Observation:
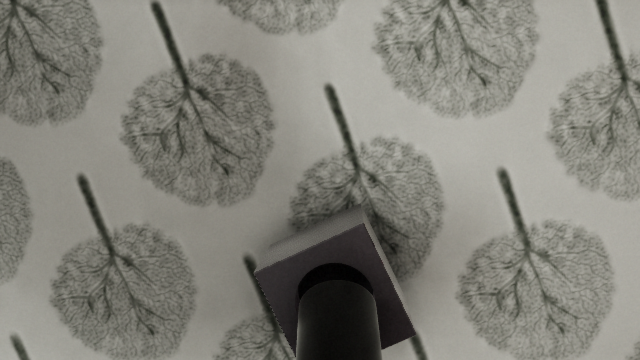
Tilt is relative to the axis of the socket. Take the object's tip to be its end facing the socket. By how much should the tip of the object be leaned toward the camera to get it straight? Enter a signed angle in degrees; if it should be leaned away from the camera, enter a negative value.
-24°
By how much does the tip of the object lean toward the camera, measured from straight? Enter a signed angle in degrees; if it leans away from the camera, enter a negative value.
24°
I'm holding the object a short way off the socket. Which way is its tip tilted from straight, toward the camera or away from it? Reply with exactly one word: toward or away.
toward
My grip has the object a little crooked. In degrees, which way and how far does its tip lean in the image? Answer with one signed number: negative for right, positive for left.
3°
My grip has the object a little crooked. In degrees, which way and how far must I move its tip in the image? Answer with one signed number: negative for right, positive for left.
-3°
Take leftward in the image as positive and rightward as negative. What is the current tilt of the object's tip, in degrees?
3°
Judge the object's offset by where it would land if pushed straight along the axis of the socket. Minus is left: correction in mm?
-1 mm
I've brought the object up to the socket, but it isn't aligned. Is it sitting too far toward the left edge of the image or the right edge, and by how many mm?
The right edge, 1 mm
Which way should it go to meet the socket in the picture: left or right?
Left
